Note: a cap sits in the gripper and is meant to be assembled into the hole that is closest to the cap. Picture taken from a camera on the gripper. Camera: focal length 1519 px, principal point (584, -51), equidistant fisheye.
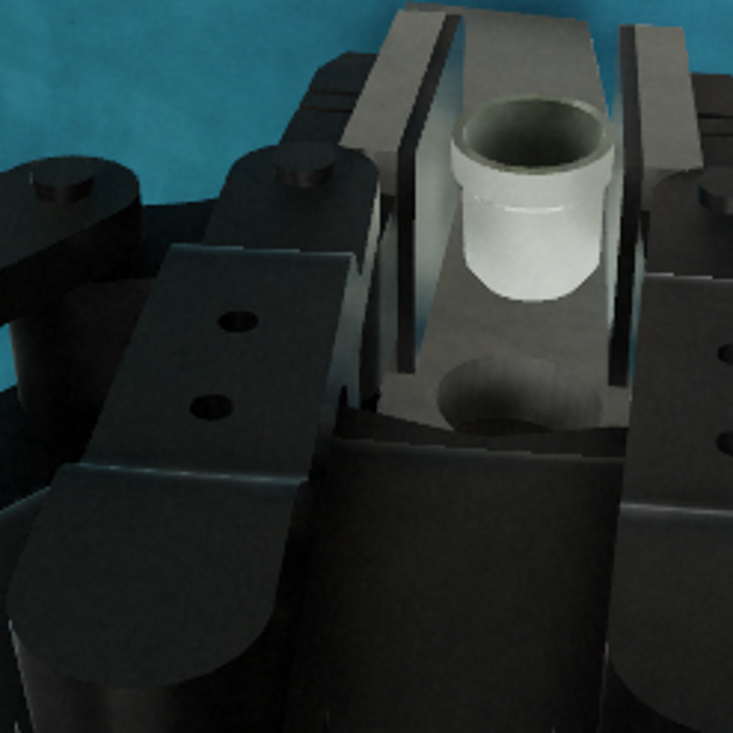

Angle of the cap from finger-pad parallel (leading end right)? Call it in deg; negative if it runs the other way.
1.2
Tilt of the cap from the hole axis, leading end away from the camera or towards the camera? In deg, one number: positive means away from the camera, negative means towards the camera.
4.4
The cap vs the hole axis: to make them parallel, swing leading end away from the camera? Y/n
No
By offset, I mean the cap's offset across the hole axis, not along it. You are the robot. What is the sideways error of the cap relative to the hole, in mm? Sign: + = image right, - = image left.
-1.0 mm
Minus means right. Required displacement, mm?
-1.0 mm
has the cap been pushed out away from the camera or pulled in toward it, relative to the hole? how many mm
pulled in toward the camera, 11.4 mm
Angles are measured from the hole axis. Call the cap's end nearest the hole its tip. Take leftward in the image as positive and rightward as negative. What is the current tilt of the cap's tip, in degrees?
-6.2°
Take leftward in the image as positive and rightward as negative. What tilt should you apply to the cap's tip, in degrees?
6.2°
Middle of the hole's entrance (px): (520, 403)
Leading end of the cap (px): (531, 268)
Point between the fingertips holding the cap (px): (534, 130)
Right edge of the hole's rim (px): (606, 415)
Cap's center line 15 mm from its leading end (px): (534, 147)
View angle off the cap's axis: 55.7°
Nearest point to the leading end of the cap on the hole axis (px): (548, 220)
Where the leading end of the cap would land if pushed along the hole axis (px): (503, 457)
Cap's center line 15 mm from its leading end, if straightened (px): (550, 143)
